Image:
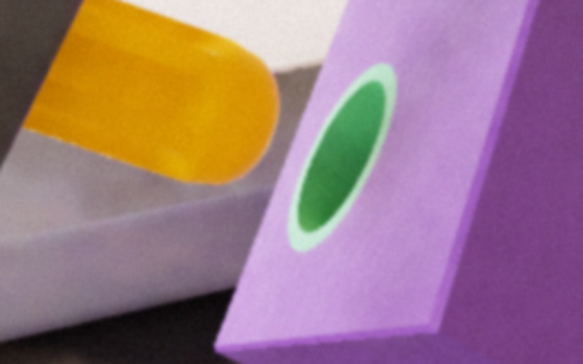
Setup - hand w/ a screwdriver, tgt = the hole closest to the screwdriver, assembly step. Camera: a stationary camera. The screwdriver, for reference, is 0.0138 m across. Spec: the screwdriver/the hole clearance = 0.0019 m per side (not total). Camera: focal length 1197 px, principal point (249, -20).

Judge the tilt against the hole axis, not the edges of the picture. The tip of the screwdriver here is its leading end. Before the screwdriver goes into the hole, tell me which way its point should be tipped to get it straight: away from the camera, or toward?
Toward

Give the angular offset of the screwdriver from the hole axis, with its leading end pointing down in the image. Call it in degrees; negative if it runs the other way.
-7.8

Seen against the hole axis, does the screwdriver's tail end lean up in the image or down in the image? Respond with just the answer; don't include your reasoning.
down

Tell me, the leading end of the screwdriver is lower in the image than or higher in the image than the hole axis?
lower

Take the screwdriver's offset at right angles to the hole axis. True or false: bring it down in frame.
False

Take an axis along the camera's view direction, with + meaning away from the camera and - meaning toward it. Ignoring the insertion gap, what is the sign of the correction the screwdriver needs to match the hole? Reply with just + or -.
+
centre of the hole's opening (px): (340, 155)
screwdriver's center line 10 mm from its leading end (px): (165, 95)
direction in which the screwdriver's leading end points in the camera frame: [0.91, 0.34, 0.22]
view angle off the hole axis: 72.2°
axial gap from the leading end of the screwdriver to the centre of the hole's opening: 11.5 mm
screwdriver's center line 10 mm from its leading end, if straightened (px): (171, 81)
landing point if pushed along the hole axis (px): (369, 183)
